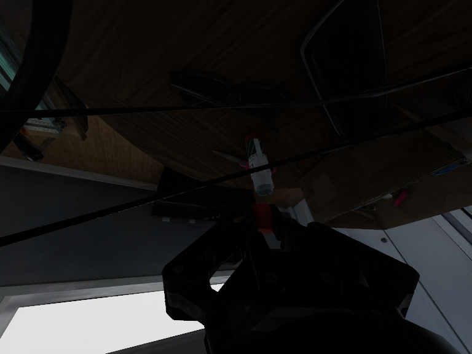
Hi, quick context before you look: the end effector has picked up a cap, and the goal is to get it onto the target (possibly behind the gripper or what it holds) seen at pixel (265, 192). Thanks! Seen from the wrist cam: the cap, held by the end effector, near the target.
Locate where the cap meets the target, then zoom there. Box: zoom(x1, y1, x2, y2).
zoom(210, 160, 310, 260)
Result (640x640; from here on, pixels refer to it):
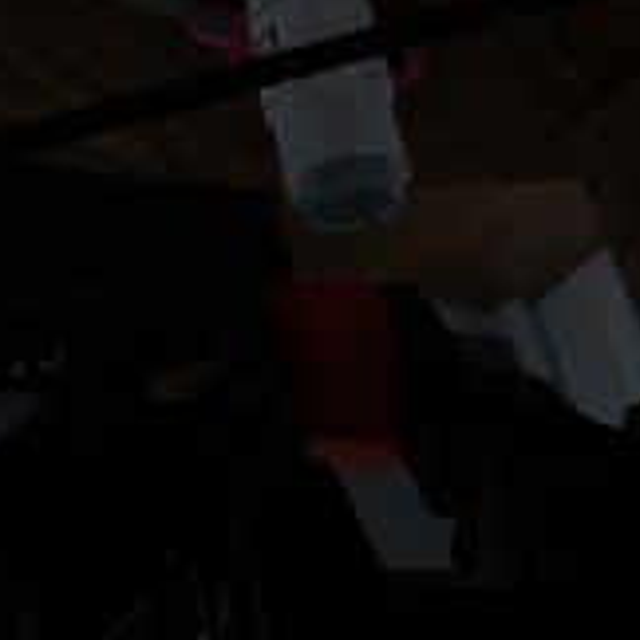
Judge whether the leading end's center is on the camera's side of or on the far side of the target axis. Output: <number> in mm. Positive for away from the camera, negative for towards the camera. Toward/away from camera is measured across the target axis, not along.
2.2
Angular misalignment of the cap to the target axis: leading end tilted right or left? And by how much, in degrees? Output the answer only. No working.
right, 4°
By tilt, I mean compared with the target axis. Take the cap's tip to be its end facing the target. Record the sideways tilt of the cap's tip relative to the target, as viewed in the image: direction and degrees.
Right, 4°
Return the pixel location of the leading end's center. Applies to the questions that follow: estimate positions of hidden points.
(315, 309)
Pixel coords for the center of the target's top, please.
(352, 207)
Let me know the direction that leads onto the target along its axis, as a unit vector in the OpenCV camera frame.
[-0.08, -0.80, 0.60]
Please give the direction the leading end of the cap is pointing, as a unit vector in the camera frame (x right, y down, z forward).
[0.00, -0.81, 0.59]
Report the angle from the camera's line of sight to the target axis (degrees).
61°
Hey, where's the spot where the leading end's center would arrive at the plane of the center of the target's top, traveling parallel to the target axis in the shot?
(299, 222)
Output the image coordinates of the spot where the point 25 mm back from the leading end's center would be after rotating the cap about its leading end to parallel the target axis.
(342, 450)
